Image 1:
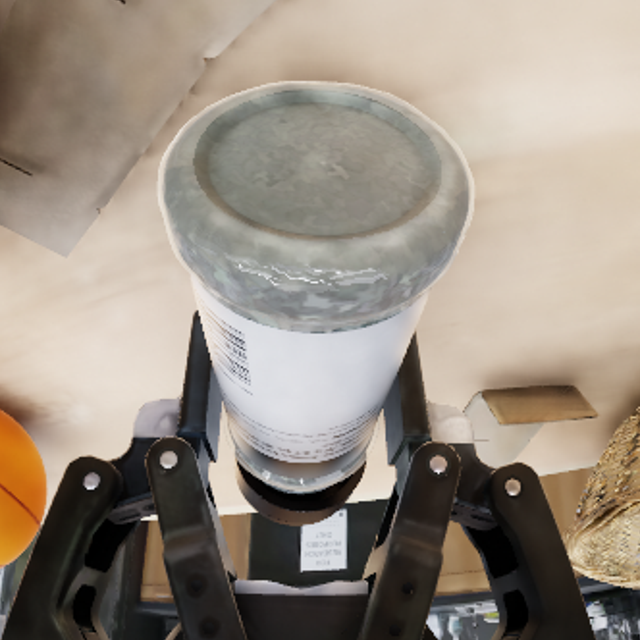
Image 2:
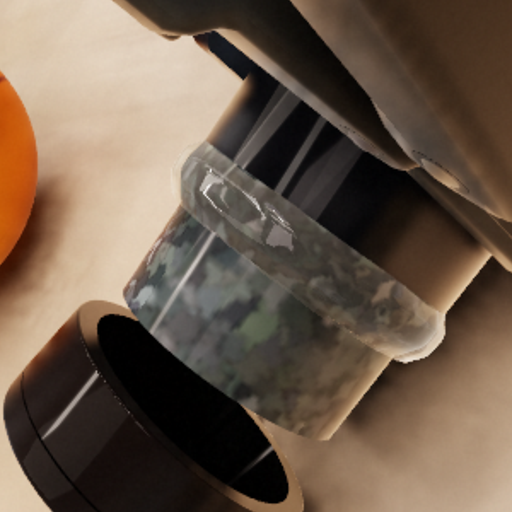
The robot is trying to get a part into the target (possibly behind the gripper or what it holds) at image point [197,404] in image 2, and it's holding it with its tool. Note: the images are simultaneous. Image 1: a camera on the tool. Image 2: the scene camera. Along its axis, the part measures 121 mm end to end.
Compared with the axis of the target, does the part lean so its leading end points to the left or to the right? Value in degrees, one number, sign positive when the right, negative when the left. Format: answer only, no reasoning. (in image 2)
9
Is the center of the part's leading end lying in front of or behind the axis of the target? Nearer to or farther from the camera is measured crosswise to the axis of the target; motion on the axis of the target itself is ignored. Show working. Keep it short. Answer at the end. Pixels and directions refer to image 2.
Image 2: leading end at (229, 359), target at (197, 404)
Image 1: leading end at (299, 437), target at (301, 447)
Let g be the gap along the axis, d the offset away from image 2's camera, and s the offset to the right in image 2
s ≈ -1.4 mm
In image 2 it looks 9.0 mm out along the axis: 0.96 g + 0.29 d = 9.0
In image 1 it looks -1.9 mm across the axis (right is positive): -0.89 d + 0.45 s = -1.9
Solving: g = 8.9 mm, d = 1.4 mm
Answer: Behind
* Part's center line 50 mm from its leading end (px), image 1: (304, 371)
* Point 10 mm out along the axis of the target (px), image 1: (305, 436)
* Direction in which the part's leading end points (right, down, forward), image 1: [-0.04, 0.41, 0.91]
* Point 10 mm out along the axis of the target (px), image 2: (238, 362)
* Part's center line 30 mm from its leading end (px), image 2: (340, 205)
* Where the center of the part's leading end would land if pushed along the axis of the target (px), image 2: (192, 397)
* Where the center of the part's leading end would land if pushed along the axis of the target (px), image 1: (296, 447)
